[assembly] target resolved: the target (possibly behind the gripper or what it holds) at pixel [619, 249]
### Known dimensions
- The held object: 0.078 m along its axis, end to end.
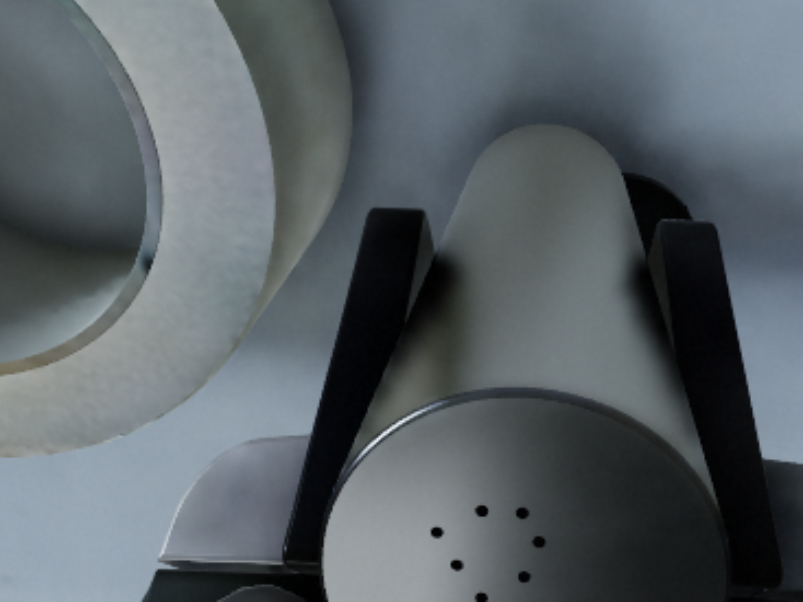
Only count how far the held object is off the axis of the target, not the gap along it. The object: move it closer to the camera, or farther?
Farther

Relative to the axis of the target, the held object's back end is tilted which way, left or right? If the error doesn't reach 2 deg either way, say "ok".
ok

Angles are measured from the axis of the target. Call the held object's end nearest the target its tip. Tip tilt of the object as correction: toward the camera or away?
As correction, the tip should be tilted 6.3° toward the camera.

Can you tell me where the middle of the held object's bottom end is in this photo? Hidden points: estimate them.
[545, 202]

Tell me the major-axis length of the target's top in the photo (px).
158 px

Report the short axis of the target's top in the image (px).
138 px

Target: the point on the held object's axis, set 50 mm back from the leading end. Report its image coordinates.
[535, 358]

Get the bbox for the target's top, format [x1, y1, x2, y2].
[541, 177, 699, 316]

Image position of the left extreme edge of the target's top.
[540, 252]

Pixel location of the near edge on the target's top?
[616, 177]

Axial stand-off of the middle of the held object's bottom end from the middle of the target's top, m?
0.0064 m

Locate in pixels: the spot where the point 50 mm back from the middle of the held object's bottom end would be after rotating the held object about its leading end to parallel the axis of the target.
[533, 398]

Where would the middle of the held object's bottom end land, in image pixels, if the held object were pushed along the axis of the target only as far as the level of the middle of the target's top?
[546, 188]

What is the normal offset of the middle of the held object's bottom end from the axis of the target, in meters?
0.0205 m

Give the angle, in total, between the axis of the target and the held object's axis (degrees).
6.4 deg
